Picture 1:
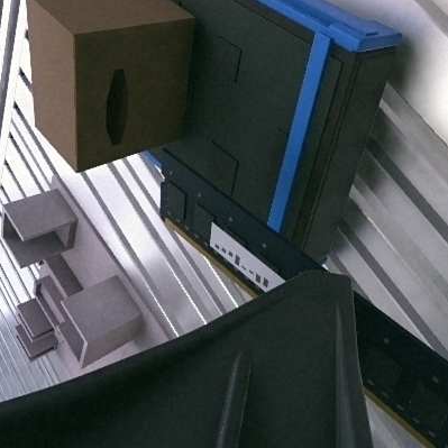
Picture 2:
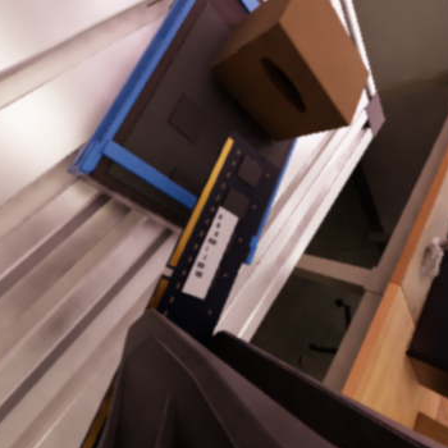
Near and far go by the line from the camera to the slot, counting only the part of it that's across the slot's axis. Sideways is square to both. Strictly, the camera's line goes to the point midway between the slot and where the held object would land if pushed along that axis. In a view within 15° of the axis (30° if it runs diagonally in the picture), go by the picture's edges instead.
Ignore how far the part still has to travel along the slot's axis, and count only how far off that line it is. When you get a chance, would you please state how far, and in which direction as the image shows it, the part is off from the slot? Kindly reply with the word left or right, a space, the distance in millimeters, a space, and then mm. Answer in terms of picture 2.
right 0.9 mm

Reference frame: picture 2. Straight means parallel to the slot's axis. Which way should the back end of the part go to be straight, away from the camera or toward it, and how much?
Toward the camera, 5 degrees.

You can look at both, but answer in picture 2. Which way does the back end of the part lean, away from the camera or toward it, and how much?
Away from the camera, 5 degrees.

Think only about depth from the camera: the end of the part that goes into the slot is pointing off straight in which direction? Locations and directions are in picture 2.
Toward the camera

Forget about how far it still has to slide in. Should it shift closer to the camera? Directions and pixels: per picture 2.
No

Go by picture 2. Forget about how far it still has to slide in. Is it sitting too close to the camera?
Yes

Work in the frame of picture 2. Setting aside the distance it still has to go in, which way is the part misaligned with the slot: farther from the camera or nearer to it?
Nearer

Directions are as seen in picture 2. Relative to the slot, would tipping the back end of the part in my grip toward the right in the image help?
No
